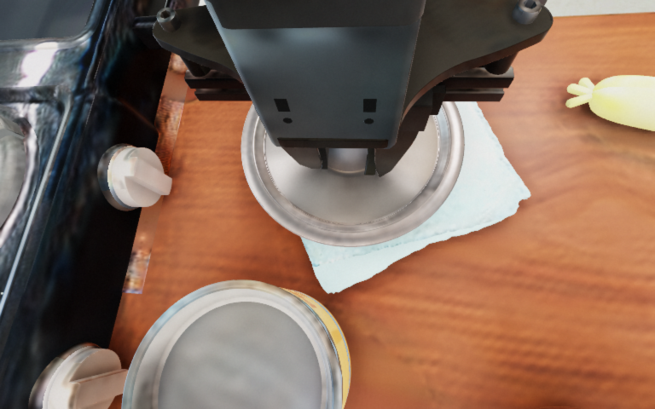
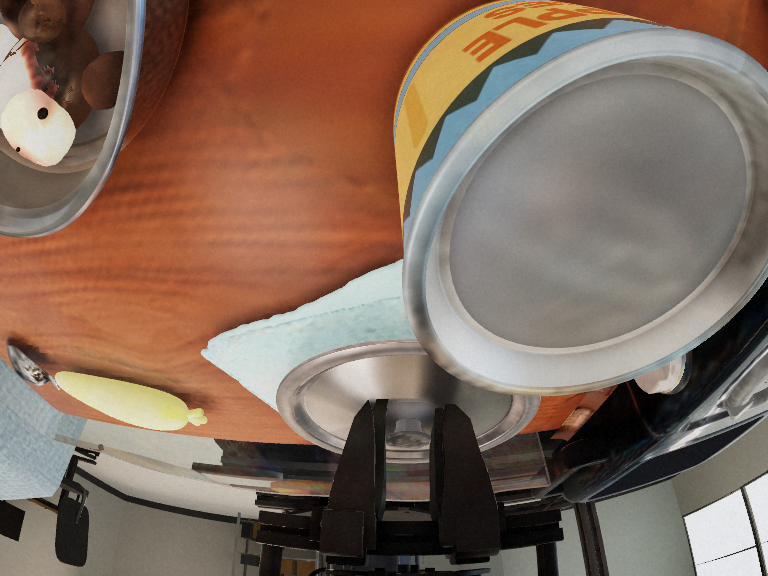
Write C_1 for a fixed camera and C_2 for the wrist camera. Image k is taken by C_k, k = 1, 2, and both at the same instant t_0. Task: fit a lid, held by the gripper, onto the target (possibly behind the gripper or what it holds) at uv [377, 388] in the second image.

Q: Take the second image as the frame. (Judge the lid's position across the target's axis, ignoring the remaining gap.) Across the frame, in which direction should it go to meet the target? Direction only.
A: left

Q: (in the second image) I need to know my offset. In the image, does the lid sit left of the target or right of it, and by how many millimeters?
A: Right of it, 11.7 mm

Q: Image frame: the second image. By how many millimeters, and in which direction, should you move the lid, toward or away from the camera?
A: 1.9 mm away from the camera

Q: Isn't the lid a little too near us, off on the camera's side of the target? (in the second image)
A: Yes

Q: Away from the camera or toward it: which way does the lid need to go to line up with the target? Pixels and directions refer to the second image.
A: away

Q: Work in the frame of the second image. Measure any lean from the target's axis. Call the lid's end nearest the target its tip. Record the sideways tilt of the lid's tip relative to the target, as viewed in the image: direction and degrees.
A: Right, 3°

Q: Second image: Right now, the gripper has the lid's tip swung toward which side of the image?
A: Right

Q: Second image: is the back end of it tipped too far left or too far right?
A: left
